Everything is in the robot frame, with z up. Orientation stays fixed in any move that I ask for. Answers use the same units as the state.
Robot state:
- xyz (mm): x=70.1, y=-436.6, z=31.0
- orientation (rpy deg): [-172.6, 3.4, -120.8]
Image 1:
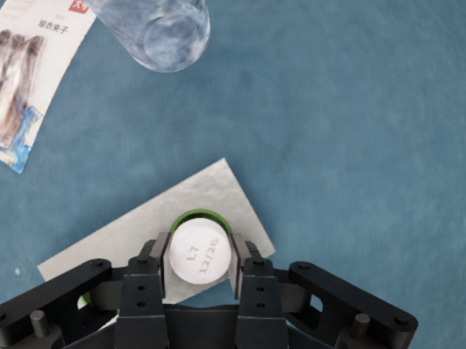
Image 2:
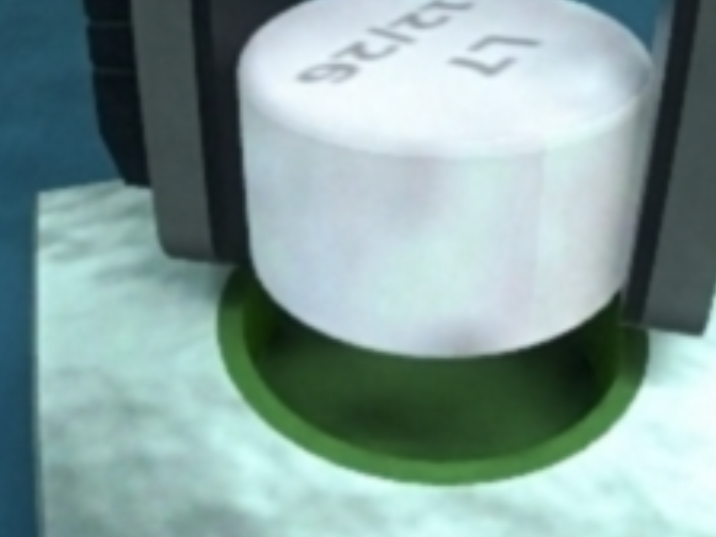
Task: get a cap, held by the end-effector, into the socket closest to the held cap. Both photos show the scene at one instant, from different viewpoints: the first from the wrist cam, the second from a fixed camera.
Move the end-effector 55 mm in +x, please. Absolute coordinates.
x=125.1, y=-436.6, z=31.0
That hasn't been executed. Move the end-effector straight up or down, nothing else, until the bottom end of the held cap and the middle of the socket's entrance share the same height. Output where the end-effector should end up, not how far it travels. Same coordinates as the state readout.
x=70.1, y=-436.6, z=22.5
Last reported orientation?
[-172.6, 3.4, -120.8]
